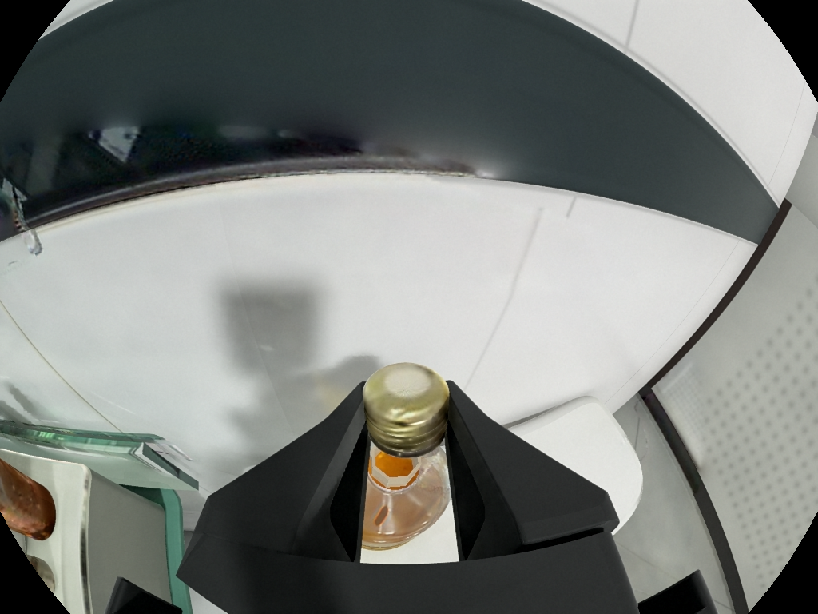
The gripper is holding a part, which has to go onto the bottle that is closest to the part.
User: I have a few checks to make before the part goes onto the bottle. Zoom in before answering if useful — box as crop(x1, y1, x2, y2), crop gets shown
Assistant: crop(340, 360, 500, 520)
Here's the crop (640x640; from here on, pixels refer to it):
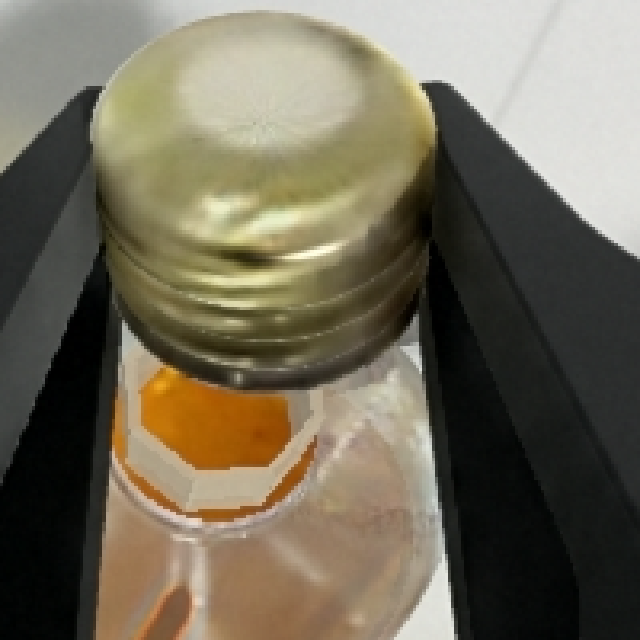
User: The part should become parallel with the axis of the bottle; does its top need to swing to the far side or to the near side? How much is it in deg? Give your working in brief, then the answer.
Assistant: Leading end at [267, 257]
10 mm back along its center line: [268, 189]
If it were straight, that would be at [283, 209]
The difference has a component of 15.5 px to the far side
At about 10.45 px/mm, that's 15.5 / 10.45 = 1.5 mm
Its top leans asin(1.5 / 10) = 9° that way, so its leading end points to the near side
=> Near side, 9 degrees
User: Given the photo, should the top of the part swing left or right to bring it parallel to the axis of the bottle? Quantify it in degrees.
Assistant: Right, 10 degrees
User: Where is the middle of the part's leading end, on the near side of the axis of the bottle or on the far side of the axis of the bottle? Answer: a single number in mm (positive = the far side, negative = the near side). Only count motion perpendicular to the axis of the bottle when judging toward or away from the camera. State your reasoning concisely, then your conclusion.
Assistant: Leading end at [267, 257], bottle at [224, 390]
Gap along the axis ≈ 34.1 mm
Pushed straight on, it lands at [228, 376]
Its miss has a component of 13.7 px to the far side
Scale that way ≈ 8.14 px/mm
Offset = 13.7 / 8.14 = 1.7 mm
=> 1.7
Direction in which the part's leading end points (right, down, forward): [-0.01, 0.83, 0.55]
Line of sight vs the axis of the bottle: 19 degrees
